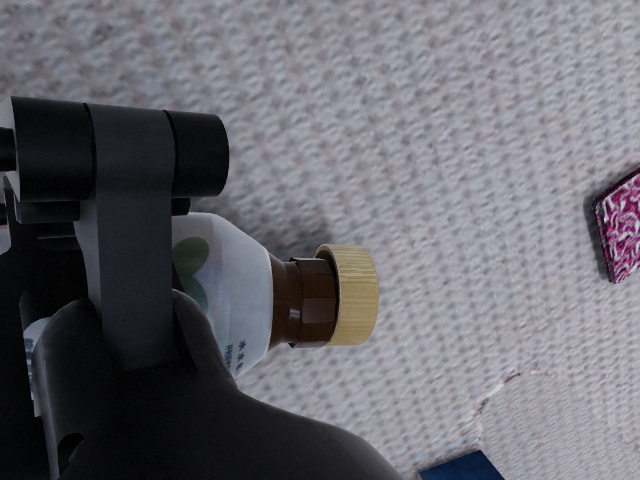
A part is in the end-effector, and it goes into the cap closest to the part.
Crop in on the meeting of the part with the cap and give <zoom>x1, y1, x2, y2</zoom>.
<zoom>160, 200, 370, 410</zoom>
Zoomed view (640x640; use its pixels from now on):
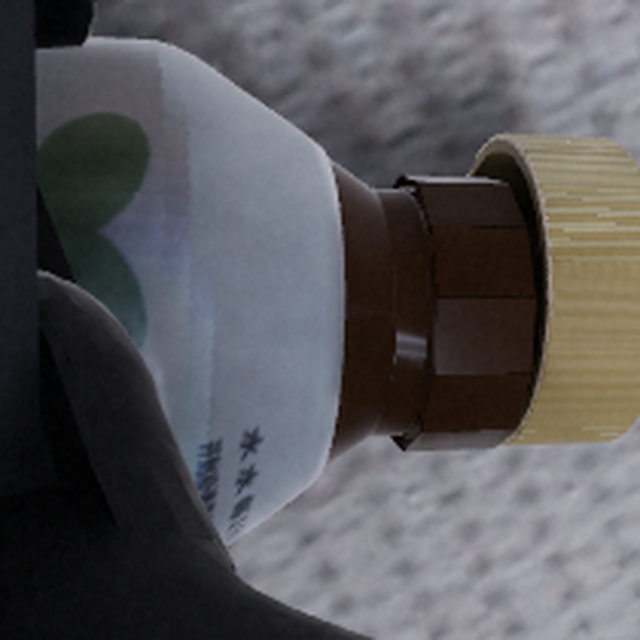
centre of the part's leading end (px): (490, 310)
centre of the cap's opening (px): (494, 287)
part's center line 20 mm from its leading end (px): (328, 310)
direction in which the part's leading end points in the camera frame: [0.95, 0.04, 0.30]
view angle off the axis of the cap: 71°
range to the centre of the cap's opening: 16.8 cm
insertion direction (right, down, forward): [0.95, 0.05, 0.31]
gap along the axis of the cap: 1.1 mm
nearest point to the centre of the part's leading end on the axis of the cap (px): (485, 287)
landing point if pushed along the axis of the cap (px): (499, 310)
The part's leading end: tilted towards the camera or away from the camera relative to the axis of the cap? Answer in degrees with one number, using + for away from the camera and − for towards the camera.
-1
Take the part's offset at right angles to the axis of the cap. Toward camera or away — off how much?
2.0 mm toward the camera.
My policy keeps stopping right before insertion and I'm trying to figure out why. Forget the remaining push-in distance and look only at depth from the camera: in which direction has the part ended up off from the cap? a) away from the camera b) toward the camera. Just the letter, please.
b
